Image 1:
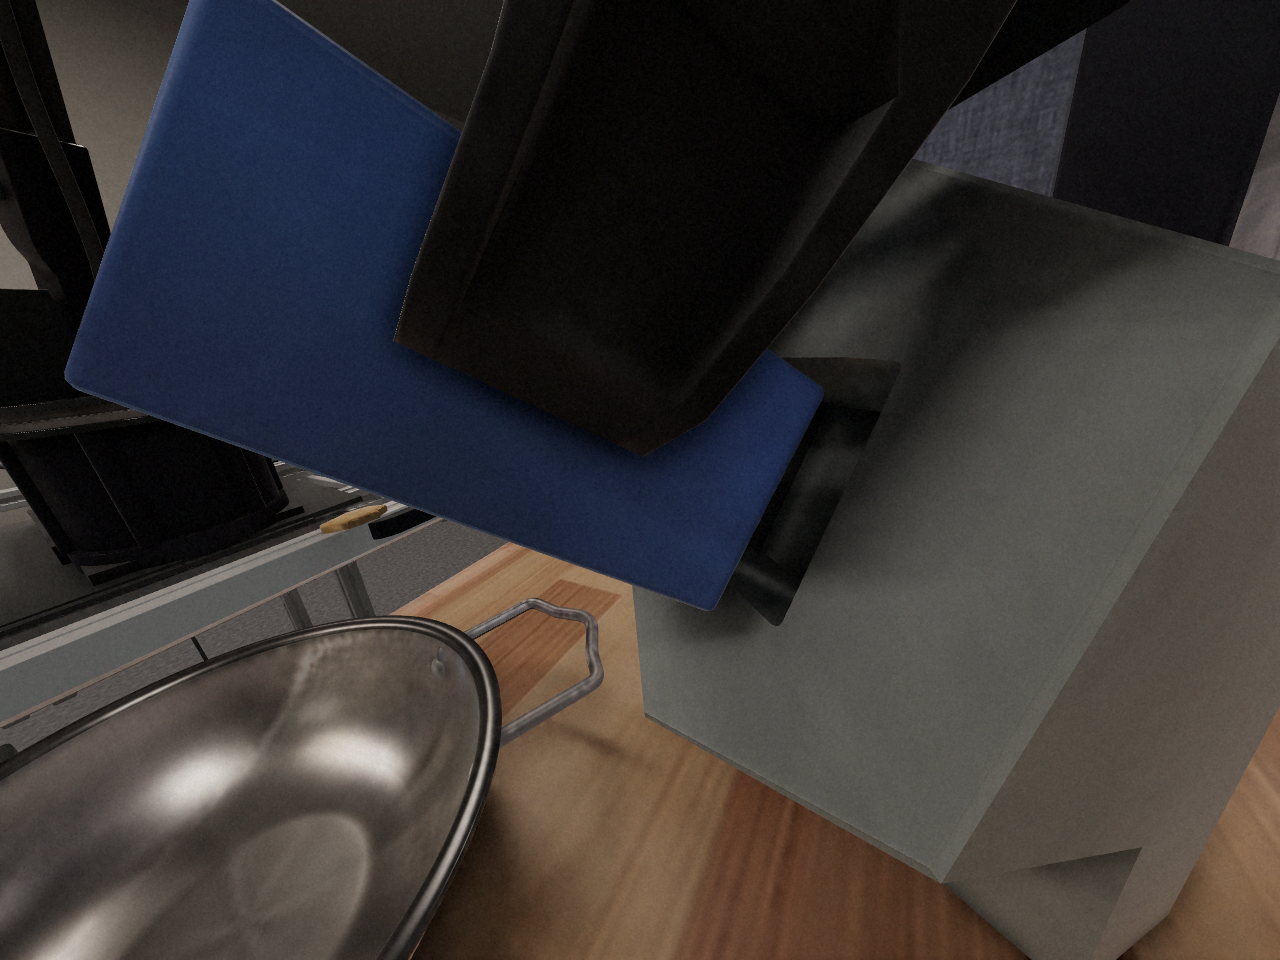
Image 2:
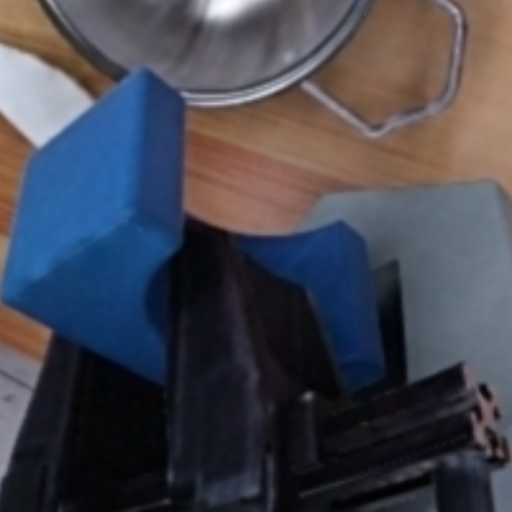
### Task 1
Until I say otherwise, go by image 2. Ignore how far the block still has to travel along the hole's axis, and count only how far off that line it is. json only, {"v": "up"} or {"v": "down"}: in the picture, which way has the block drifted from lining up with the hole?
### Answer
{"v": "up"}
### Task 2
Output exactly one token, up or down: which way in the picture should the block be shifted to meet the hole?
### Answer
down
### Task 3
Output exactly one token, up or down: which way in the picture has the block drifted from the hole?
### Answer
up
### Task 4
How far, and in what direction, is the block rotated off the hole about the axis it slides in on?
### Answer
2 degrees counterclockwise
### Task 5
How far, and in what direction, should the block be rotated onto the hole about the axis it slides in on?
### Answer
2 degrees clockwise
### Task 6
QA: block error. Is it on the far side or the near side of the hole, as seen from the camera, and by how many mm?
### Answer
Far side, 2.8 mm
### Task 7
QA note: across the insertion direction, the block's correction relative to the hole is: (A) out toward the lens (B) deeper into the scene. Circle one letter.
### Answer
A
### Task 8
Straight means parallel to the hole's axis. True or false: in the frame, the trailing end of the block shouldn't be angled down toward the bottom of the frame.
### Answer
True
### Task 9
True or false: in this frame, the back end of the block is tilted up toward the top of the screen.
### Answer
False
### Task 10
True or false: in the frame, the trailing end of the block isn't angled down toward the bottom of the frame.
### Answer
False
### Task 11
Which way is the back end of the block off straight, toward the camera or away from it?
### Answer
Toward the camera, by 6°.
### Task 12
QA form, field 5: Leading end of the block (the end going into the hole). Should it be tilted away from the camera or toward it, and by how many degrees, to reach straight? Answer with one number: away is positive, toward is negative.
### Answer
-6°
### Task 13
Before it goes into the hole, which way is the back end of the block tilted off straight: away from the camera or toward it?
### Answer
The back end is tilted 6° toward the camera.
